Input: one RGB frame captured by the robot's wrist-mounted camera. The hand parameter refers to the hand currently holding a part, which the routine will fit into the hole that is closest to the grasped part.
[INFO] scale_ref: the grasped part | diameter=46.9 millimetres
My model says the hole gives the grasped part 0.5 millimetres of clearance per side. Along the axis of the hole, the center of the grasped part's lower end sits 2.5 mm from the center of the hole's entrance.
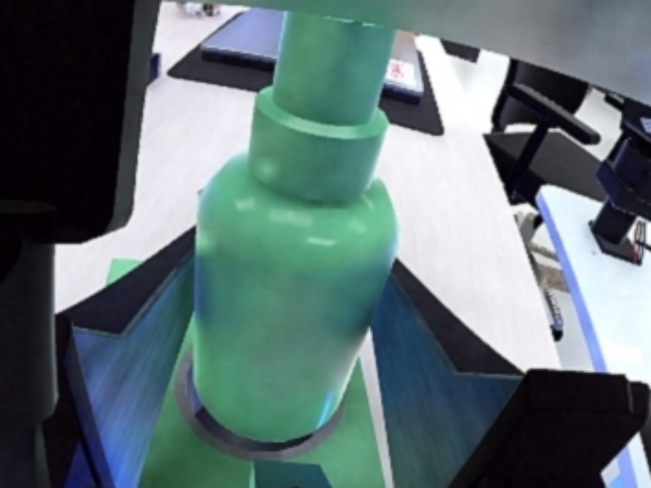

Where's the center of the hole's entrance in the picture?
(260, 385)

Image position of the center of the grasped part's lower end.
(268, 380)

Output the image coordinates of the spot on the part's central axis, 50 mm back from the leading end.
(291, 260)

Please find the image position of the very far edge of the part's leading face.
(277, 327)

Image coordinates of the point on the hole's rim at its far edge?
(271, 330)

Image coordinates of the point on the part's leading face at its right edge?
(339, 393)

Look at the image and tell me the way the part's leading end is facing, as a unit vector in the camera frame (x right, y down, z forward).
[-0.19, 0.70, 0.69]

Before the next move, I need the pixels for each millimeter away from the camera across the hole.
2.5

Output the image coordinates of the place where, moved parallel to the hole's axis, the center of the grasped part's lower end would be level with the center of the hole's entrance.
(267, 385)

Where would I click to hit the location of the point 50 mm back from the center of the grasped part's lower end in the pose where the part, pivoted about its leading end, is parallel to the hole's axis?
(291, 260)

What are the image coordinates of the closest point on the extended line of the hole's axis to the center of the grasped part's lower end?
(261, 380)

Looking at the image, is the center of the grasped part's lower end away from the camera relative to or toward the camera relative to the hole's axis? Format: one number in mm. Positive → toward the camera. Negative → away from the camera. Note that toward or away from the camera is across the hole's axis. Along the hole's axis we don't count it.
-1

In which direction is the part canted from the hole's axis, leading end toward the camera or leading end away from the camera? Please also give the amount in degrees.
0 deg

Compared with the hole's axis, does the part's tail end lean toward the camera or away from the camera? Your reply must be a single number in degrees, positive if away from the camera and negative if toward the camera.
0

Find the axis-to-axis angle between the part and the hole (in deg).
0 deg
